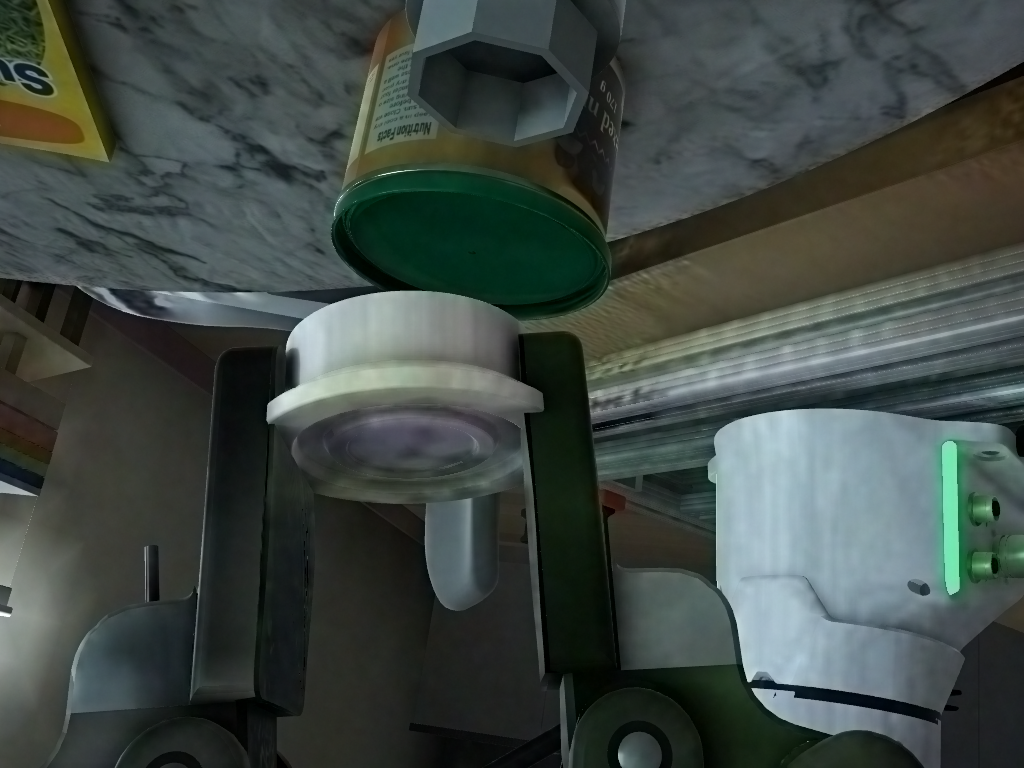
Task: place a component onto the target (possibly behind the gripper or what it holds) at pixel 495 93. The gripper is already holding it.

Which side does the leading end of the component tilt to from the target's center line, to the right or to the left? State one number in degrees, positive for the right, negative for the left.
-11
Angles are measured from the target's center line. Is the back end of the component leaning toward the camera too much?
Yes
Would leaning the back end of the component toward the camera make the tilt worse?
Yes
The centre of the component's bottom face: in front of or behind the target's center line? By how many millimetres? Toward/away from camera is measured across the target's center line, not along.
behind, 2.4 mm
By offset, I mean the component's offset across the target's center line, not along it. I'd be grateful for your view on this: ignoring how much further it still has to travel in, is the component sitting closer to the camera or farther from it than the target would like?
farther
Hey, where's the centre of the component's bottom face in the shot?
[410, 350]
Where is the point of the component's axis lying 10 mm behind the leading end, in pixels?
[411, 428]
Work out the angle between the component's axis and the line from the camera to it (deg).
62°
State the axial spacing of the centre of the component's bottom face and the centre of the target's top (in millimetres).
35.1 mm
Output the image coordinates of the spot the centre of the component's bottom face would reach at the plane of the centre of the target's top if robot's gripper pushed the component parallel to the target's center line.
[459, 97]
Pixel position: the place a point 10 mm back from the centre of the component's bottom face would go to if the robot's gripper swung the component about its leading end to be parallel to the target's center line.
[395, 431]
